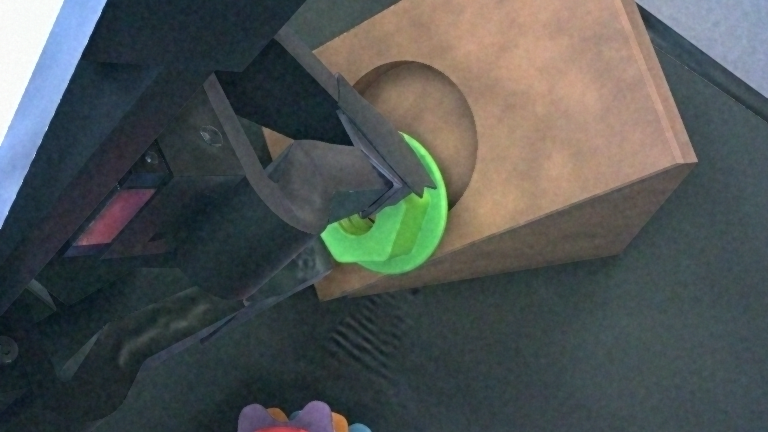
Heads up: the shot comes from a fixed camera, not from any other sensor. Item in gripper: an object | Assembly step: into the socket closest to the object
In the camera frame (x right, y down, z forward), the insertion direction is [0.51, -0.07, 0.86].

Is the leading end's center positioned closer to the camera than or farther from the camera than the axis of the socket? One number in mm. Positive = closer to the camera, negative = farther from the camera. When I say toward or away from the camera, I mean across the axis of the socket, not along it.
-2.1
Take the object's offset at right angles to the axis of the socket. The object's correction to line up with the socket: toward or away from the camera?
Toward
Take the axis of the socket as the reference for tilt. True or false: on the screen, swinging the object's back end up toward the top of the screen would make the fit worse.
False
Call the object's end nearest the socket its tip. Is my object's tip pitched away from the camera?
No.
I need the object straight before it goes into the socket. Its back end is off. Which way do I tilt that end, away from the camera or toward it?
Toward the camera.
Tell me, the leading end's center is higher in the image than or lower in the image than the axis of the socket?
Lower
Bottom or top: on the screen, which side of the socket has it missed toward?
bottom
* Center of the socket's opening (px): [401, 144]
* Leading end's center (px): [386, 200]
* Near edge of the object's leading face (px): [449, 198]
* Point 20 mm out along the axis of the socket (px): [356, 145]
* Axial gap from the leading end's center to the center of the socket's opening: 5.2 mm
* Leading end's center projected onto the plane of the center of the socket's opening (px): [396, 199]
